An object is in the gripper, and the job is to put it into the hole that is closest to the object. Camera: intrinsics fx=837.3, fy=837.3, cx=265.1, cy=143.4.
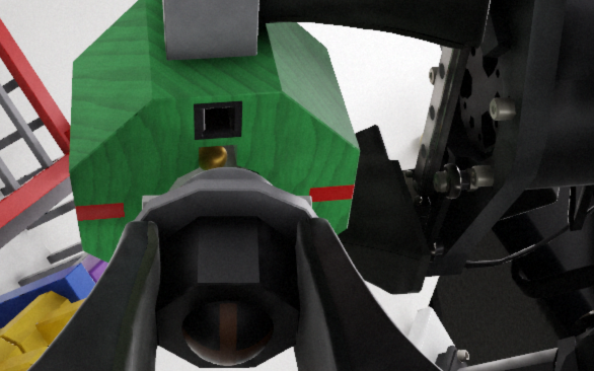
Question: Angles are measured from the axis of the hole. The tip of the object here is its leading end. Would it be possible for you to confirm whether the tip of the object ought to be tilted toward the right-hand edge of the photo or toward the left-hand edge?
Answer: It ought to be tilted toward the left-hand edge.
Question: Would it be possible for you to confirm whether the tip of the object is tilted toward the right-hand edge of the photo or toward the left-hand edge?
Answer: It is tilted toward the right-hand edge.
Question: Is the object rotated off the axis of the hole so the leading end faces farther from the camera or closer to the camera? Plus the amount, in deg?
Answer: 2° farther
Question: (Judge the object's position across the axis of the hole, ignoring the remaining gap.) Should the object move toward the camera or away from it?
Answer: away
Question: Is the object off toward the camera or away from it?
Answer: toward
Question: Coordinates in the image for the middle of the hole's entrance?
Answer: (218, 201)
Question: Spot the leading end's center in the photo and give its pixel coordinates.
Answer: (227, 202)
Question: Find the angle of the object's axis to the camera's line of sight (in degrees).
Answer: 46
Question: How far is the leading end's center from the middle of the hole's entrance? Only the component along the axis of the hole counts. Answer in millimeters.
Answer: 15 mm
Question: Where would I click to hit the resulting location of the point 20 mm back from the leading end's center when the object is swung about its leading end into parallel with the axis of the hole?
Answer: (238, 278)
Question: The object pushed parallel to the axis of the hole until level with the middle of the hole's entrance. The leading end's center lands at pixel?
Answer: (220, 154)
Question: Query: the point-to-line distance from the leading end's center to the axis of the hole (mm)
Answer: 16
